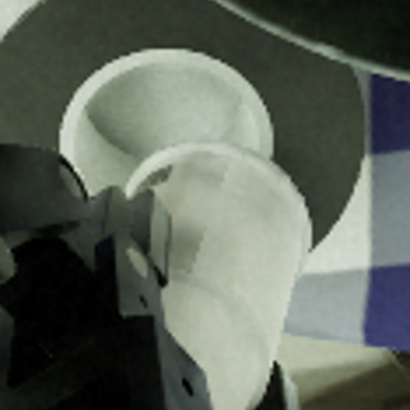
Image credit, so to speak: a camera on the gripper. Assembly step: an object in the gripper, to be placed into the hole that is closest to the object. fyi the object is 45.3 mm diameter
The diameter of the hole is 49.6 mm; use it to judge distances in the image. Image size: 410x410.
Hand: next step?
Tilt the object's rear end 14 degrees right and 6 degrees away from the camera, pivoting on its leading end. Shift the object 10.0 mm left and 6.7 mm toward the camera. Then slide it straight in.
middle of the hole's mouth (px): (165, 147)
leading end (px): (214, 224)
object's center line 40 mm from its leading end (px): (180, 322)
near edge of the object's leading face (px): (207, 136)
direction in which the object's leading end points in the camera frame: [0.30, -0.27, 0.92]
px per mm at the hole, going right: 3.7
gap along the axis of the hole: 28.2 mm
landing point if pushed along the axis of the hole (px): (205, 165)
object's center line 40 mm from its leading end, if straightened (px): (231, 340)
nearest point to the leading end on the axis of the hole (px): (169, 204)
